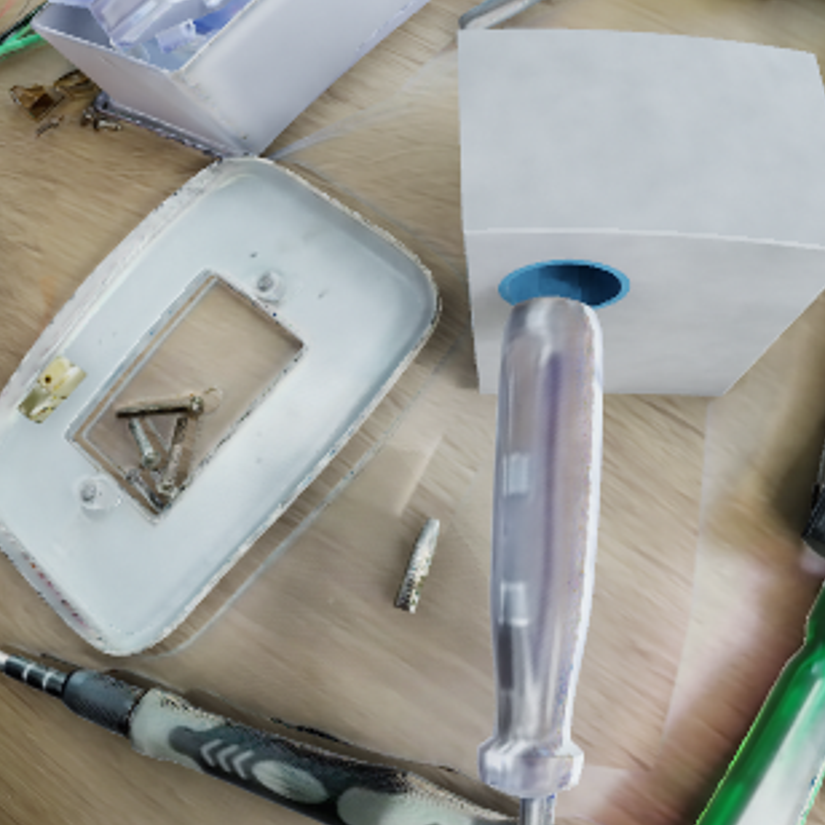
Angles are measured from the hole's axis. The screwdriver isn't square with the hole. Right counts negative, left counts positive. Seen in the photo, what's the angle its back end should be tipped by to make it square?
-4°
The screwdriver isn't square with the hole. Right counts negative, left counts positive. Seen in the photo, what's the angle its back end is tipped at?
4°
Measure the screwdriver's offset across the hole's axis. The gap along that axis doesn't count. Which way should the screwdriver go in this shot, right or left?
It should go right.
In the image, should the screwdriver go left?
No
